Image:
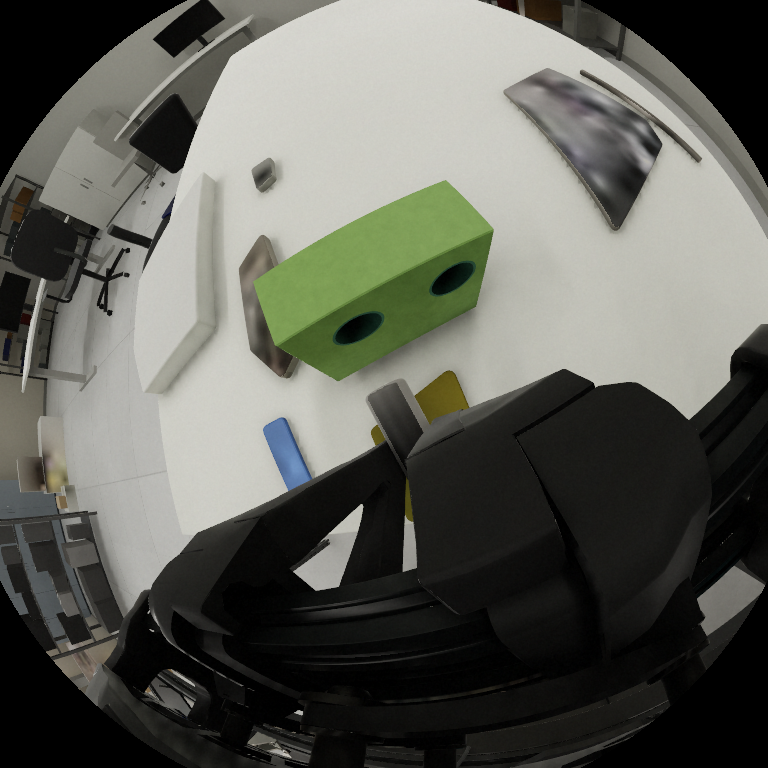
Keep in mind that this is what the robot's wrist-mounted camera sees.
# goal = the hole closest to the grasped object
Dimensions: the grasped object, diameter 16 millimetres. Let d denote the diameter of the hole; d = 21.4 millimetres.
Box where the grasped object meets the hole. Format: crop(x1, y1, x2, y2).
crop(230, 220, 490, 480)
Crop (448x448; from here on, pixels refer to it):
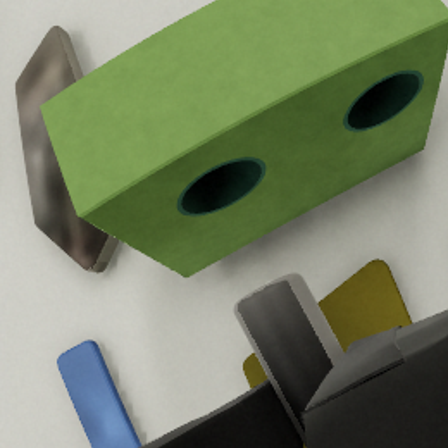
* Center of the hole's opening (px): (222,188)
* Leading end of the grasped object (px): (264,287)
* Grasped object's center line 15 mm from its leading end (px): (298,352)
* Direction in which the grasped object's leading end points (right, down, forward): [-0.47, -0.88, 0.09]
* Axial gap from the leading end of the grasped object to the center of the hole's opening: 29 mm
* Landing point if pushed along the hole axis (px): (205,174)
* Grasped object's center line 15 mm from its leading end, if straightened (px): (297,352)
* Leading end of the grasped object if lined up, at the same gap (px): (277,293)

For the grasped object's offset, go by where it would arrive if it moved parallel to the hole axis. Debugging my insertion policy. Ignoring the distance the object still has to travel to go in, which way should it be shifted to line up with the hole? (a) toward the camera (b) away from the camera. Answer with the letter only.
b

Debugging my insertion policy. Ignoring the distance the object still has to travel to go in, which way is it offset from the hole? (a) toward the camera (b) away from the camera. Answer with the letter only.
a

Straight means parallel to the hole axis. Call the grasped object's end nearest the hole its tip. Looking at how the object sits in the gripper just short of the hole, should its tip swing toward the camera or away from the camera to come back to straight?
Its tip should swing 8.7° away from the camera.

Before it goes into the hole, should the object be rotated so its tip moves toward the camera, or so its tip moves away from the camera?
It should be rotated so its tip moves away from the camera.

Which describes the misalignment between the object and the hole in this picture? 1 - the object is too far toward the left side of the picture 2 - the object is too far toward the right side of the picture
1

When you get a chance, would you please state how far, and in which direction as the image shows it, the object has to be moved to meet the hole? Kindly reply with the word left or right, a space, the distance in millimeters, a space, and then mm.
right 2 mm
